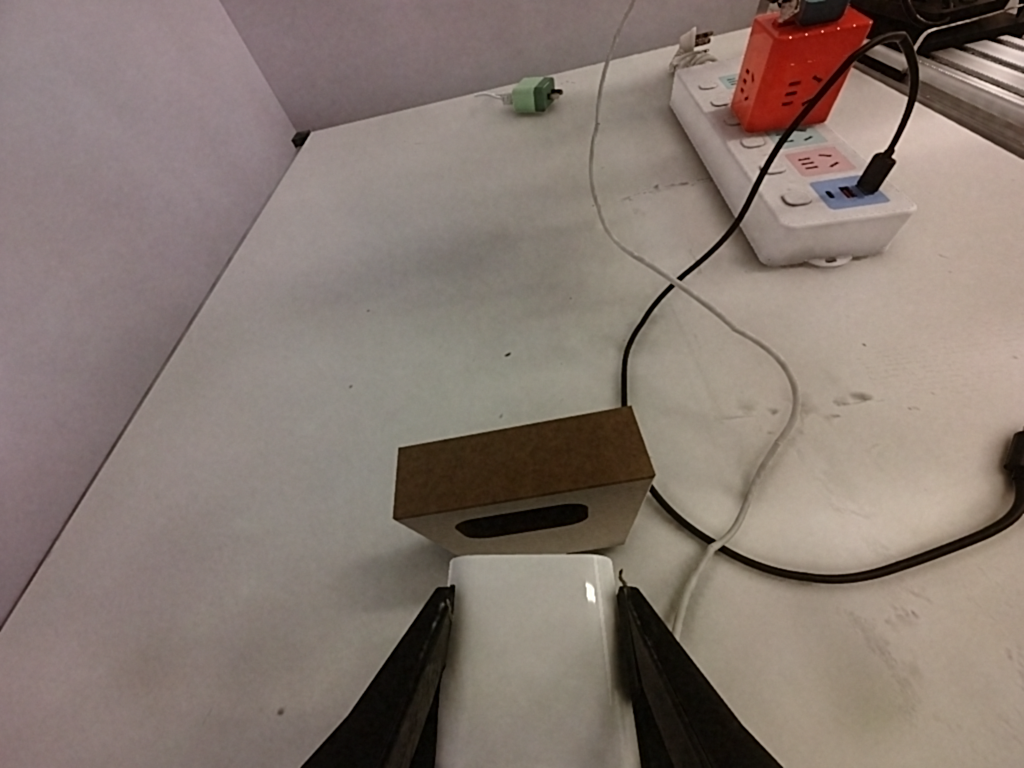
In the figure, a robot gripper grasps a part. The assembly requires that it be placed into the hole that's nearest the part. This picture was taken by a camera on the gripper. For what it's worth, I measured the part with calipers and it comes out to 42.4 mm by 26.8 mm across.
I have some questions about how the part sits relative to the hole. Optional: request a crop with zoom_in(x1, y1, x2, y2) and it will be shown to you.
zoom_in(310, 328, 750, 768)
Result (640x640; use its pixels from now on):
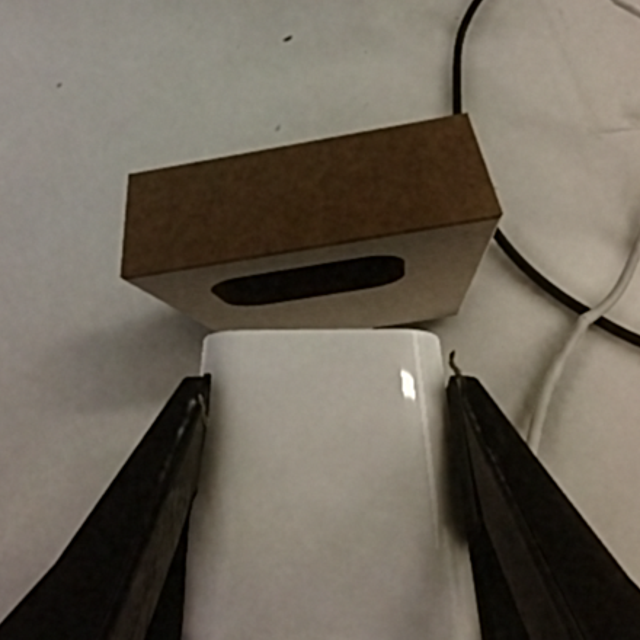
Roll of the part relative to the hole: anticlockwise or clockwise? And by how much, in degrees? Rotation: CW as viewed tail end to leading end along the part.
Clockwise, 4°
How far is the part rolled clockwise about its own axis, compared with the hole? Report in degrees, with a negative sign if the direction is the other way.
4
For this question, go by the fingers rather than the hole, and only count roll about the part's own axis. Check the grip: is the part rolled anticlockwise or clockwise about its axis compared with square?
Anticlockwise
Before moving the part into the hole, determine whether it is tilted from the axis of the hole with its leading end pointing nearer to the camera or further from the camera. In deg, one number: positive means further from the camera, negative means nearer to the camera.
3
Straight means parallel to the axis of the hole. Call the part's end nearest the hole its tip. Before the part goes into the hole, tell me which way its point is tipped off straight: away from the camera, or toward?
Away
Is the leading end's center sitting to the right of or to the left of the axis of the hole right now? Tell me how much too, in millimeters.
Right, 0.6 mm
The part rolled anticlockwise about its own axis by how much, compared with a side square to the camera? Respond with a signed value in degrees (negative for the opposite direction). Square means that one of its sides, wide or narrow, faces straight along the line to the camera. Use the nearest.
3
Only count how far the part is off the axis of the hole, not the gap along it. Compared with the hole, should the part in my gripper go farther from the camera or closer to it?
It should go farther from the camera.
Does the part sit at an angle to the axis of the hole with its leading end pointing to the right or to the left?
Right
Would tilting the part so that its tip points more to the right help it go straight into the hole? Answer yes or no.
no
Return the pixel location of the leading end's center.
x=321, y=345
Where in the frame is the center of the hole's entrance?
x=310, y=283
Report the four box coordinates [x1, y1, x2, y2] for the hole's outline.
[210, 255, 404, 306]
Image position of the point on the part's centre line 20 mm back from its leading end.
x=323, y=478
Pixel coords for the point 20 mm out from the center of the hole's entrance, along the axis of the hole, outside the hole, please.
x=322, y=383
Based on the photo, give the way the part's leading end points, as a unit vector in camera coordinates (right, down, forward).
[0.01, -0.79, 0.61]
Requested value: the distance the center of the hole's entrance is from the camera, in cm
12.7 cm
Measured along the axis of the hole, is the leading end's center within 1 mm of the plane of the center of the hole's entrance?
No
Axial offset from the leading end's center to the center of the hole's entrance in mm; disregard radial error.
14.9 mm
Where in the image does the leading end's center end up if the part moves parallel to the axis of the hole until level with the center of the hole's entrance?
x=311, y=266
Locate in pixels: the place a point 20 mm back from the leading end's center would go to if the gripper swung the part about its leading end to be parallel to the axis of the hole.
x=337, y=477
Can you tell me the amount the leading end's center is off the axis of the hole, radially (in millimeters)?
13.6 mm
